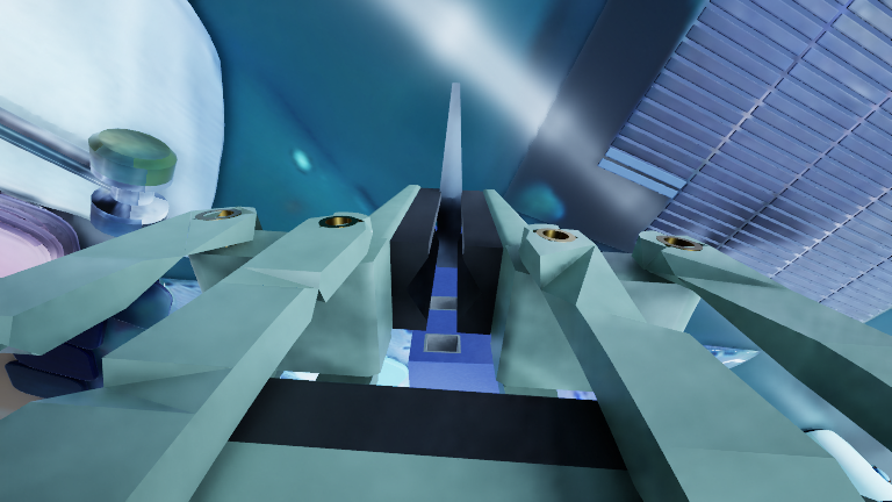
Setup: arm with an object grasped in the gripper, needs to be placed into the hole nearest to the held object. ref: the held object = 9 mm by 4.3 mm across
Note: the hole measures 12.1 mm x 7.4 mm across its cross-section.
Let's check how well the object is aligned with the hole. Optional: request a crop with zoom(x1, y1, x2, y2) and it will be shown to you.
zoom(370, 190, 530, 350)
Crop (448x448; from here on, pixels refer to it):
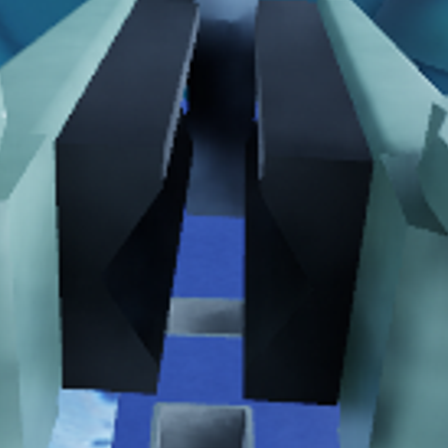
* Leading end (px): [216, 210]
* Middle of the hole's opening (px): [205, 316]
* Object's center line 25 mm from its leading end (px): [224, 35]
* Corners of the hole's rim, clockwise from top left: [169, 298], [243, 302], [244, 335], [166, 332]
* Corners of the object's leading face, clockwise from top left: [188, 201], [245, 205], [245, 218], [186, 215]
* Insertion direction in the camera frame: [-0.04, 0.83, 0.56]
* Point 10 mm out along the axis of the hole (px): [208, 268]
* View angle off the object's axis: 61 degrees
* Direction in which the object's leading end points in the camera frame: [-0.04, 0.90, 0.44]
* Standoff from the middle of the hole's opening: 23 mm
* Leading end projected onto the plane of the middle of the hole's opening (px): [209, 326]
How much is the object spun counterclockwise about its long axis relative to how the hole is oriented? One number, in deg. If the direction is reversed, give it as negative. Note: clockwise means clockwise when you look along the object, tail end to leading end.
-2
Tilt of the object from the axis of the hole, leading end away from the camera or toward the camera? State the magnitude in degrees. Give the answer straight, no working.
Toward, 8 degrees
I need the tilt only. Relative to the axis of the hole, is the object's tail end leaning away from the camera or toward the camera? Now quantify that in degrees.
Away, 8 degrees
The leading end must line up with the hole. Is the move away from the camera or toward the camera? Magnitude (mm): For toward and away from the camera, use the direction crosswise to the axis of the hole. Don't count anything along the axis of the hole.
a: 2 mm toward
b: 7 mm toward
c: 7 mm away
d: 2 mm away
d
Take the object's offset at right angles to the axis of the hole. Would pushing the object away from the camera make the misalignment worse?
No
